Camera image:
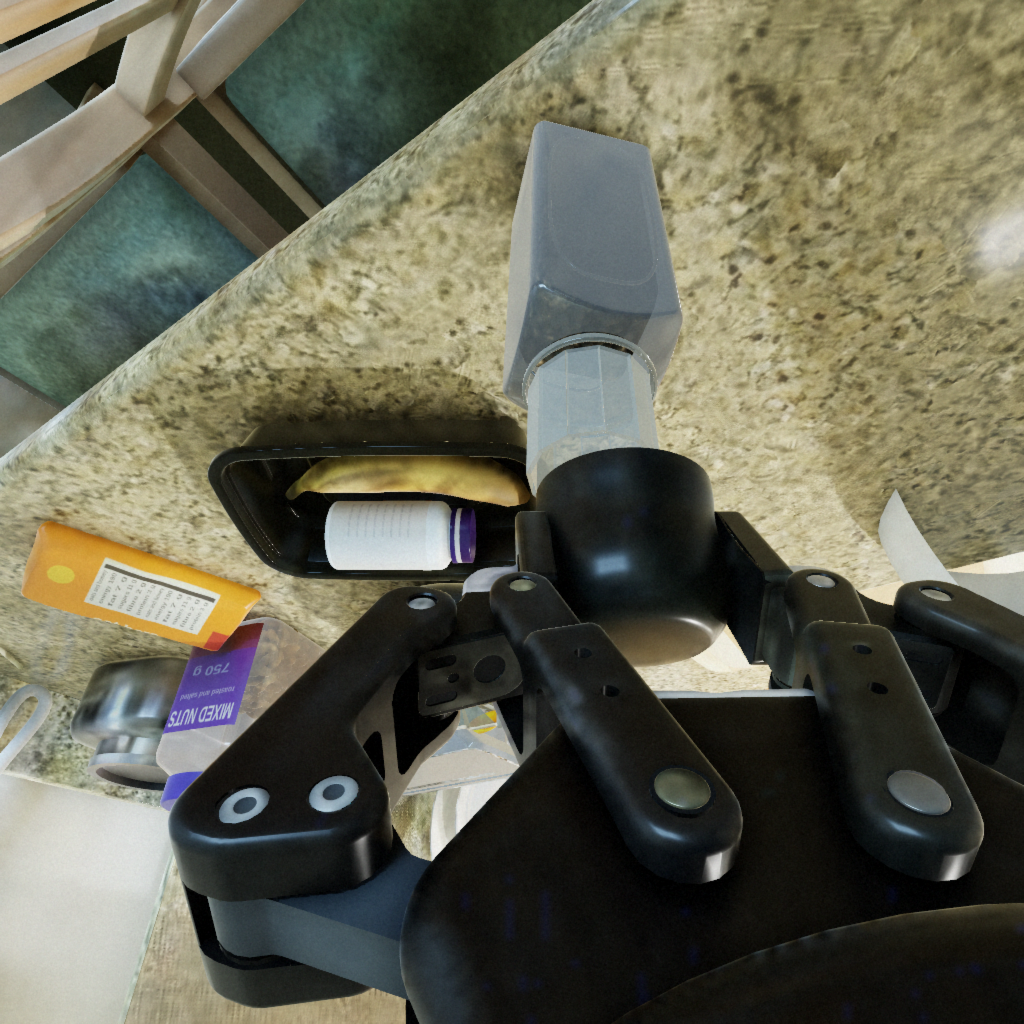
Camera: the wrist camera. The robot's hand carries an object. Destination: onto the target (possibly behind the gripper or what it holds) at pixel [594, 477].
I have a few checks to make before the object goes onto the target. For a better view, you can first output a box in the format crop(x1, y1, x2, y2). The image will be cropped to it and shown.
crop(310, 260, 780, 730)
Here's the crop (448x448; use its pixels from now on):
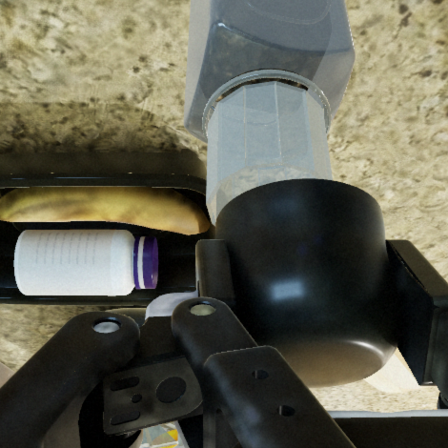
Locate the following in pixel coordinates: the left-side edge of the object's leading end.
[216, 231]
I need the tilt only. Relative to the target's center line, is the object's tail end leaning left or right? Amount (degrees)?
Left, 1 deg
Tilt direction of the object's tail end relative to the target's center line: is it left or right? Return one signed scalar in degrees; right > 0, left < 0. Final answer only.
-1
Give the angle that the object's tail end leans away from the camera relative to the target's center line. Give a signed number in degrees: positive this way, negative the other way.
+7
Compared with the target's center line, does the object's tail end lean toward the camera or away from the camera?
Away
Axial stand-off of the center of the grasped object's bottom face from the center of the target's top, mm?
17.5 mm
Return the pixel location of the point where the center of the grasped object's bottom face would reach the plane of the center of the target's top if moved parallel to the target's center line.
[293, 179]
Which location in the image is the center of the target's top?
[270, 207]
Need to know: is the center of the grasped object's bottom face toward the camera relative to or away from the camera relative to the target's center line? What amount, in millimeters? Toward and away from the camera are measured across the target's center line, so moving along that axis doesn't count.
Toward, 11.9 mm
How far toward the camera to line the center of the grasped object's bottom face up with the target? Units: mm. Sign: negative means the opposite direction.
-11.9
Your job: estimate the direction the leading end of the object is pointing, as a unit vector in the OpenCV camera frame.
[0.02, -0.87, 0.49]
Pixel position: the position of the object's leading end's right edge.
[382, 220]
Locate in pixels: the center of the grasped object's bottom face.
[297, 226]
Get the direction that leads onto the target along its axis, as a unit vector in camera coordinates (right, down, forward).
[0.03, -0.80, 0.60]
